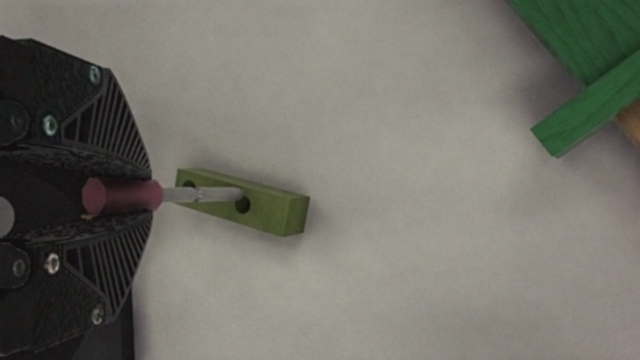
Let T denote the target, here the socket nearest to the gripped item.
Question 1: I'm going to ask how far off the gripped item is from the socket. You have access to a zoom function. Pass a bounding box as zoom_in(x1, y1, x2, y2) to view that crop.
zoom_in(180, 140, 280, 240)
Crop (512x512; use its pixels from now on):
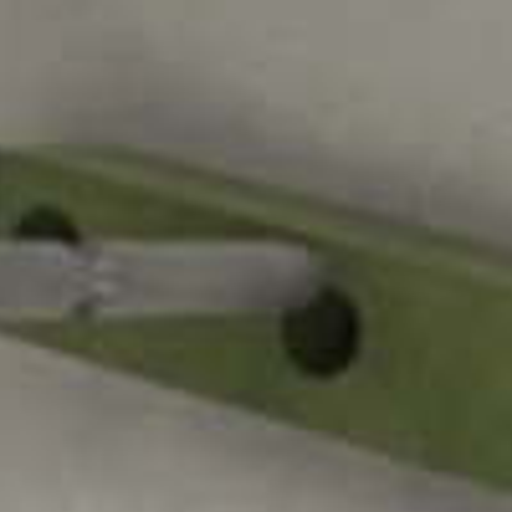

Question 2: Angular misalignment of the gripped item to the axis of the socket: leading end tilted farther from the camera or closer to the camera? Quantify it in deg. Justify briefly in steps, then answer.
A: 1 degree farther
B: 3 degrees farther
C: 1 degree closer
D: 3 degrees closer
If it were straight, the gripped item would be seen about 35° from end-on
It's seen about 38° from end-on
Its tail end leans 38 - 35 = 3° farther from the camera, so its leading end points closer to the camera
Answer: D
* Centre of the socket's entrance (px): (320, 331)
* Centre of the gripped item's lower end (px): (317, 276)
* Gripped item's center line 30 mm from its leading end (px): (90, 279)
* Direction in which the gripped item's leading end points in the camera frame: [0.49, 0.01, 0.87]
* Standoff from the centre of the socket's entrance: 0.5 mm
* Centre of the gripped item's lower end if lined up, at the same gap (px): (317, 331)
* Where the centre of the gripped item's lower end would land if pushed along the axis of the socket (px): (320, 276)
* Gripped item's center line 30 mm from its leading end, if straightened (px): (105, 291)
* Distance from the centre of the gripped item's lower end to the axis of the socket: 5.0 mm
